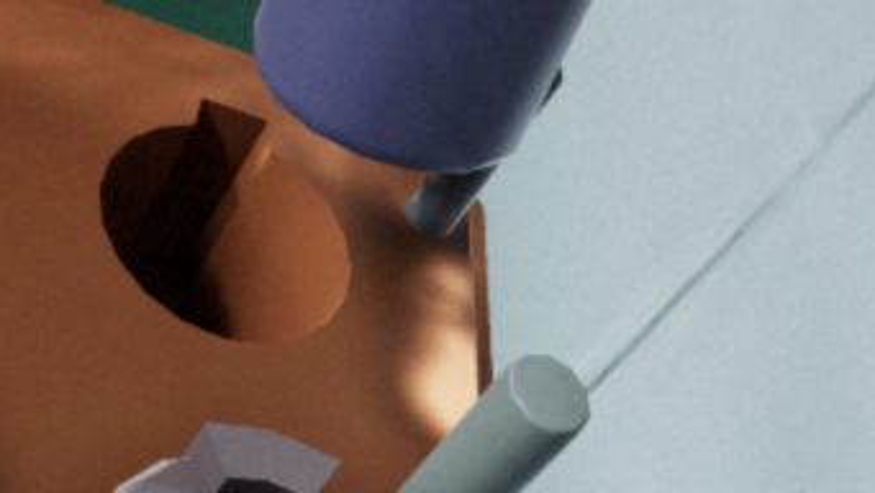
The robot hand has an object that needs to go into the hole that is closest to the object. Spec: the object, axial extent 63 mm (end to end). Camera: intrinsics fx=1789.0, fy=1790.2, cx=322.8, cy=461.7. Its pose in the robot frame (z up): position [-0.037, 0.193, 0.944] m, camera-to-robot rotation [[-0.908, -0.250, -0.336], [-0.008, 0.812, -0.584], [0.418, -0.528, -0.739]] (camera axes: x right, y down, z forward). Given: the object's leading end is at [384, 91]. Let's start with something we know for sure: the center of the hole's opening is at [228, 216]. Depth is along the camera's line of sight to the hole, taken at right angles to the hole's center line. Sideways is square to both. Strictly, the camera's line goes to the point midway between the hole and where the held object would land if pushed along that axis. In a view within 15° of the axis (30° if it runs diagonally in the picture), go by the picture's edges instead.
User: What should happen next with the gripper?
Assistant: Tilt the object's back end 8° to the right and 8° toward the viewer, pivoting on its leading end. Move the object 6.8 mm to the left and 5.6 mm toward the viewer. Then push it straight in.
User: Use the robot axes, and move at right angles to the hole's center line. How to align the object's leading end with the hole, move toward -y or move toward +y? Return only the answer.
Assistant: +y
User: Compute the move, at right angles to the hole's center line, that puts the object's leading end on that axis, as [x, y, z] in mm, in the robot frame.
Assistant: [8.4, 2.7, 0.0]
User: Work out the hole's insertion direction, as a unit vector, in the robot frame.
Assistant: [0.00, 0.00, -1.00]
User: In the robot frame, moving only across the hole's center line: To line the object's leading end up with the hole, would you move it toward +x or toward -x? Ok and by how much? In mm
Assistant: +x, 8.4 mm
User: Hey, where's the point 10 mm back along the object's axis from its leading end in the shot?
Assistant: [422, 6]
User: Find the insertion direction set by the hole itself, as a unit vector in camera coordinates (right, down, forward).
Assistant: [-0.42, 0.53, 0.74]
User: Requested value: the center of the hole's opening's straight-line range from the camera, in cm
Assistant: 19.4 cm
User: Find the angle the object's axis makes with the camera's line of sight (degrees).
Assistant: 61°
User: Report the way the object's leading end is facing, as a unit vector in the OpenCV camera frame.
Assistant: [-0.34, 0.69, 0.64]
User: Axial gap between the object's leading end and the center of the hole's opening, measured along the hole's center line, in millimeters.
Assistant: 20.9 mm
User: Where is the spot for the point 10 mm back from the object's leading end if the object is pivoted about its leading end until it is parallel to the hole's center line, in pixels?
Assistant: [430, 20]
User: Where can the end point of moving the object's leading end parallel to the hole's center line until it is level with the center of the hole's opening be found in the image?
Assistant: [300, 221]
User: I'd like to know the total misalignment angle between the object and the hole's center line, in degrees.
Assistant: 12°
